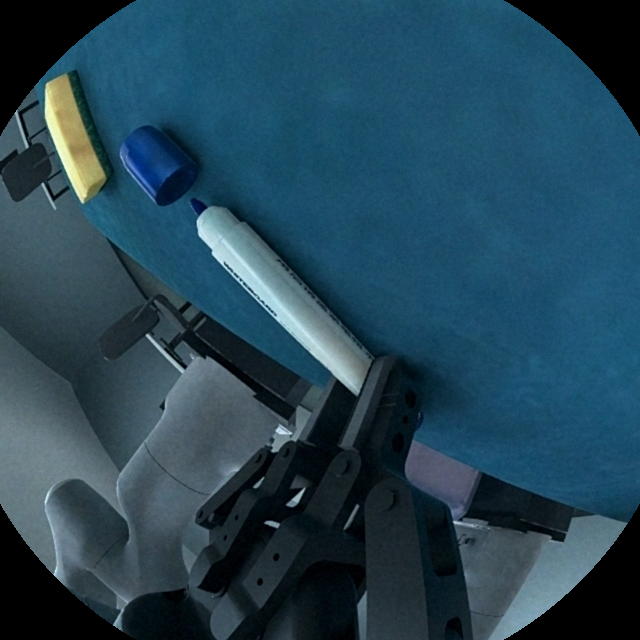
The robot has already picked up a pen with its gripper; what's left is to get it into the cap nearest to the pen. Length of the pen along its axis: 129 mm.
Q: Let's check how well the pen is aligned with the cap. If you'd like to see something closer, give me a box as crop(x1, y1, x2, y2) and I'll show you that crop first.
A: crop(120, 130, 240, 250)
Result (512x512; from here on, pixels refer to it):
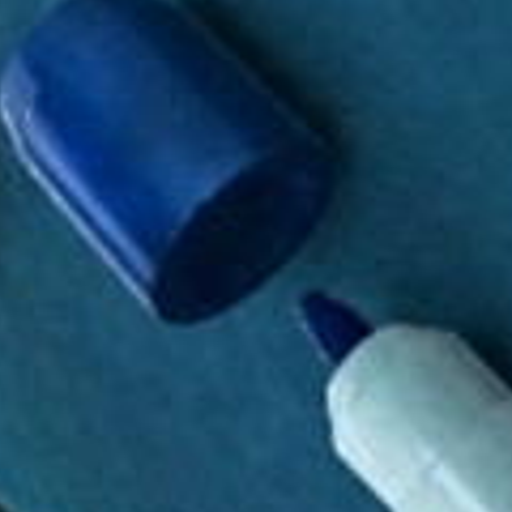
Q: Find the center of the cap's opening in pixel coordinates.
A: x=248, y=239
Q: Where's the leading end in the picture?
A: x=306, y=298
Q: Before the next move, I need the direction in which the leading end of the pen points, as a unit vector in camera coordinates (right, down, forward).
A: [-0.67, -0.69, -0.26]
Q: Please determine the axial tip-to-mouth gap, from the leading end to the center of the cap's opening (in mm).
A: 7 mm
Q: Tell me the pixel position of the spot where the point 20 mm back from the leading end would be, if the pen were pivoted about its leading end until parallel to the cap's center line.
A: x=461, y=461
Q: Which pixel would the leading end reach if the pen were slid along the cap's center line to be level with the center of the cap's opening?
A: x=257, y=246
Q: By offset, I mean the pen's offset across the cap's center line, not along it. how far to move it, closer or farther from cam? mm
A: closer, 2 mm
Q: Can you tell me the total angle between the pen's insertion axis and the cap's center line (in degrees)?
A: 1°
